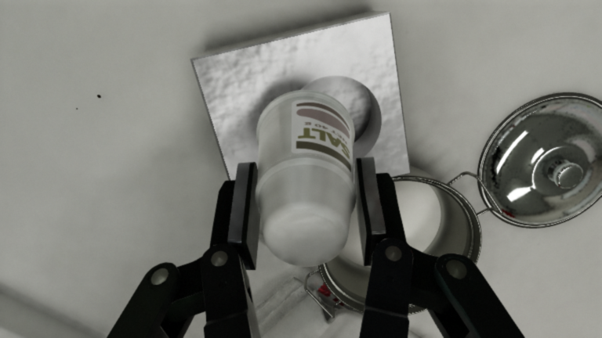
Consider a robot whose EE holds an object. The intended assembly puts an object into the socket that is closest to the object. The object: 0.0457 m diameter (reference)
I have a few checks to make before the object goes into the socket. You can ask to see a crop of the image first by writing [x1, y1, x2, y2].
[120, 30, 390, 300]
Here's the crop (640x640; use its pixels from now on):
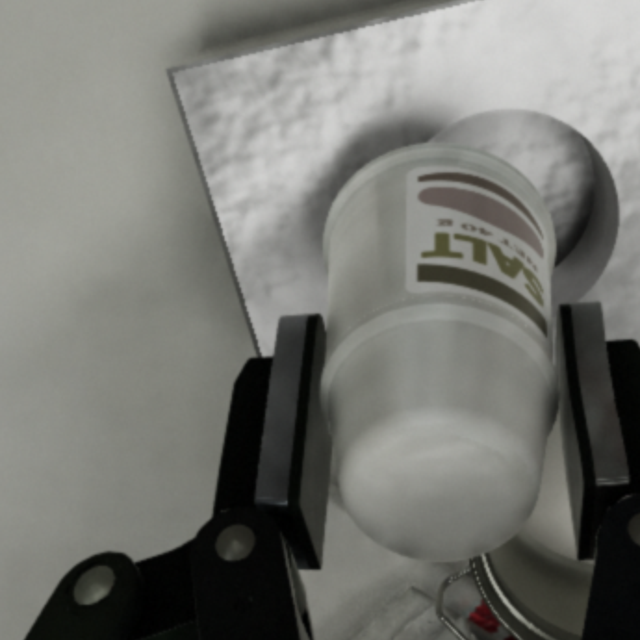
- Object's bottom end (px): (439, 248)
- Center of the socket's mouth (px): (506, 224)
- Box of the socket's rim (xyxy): [392, 108, 618, 329]
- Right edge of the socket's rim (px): (616, 191)
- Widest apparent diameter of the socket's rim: 230 px
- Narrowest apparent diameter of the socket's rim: 217 px
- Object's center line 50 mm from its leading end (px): (435, 410)
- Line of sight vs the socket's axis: 17 degrees
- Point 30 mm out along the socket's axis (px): (523, 267)
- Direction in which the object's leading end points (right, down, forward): [0.02, -0.57, 0.82]
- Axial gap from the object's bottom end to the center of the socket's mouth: 19.8 mm
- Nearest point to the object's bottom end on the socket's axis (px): (517, 251)
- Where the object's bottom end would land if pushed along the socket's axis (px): (434, 221)
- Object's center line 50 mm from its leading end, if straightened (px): (454, 347)
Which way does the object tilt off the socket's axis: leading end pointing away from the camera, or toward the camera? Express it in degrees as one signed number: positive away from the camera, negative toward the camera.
-12
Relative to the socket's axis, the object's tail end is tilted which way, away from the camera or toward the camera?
Away
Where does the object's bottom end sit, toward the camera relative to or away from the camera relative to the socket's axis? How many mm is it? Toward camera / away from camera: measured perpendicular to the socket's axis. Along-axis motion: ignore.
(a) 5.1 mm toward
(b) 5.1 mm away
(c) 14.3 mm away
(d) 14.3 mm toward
a
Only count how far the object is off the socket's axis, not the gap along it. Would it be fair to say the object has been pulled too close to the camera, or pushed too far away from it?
pulled
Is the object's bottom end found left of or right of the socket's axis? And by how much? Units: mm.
Left, 14.7 mm
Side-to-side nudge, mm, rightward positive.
14.7 mm
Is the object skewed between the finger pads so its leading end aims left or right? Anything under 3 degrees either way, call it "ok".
ok
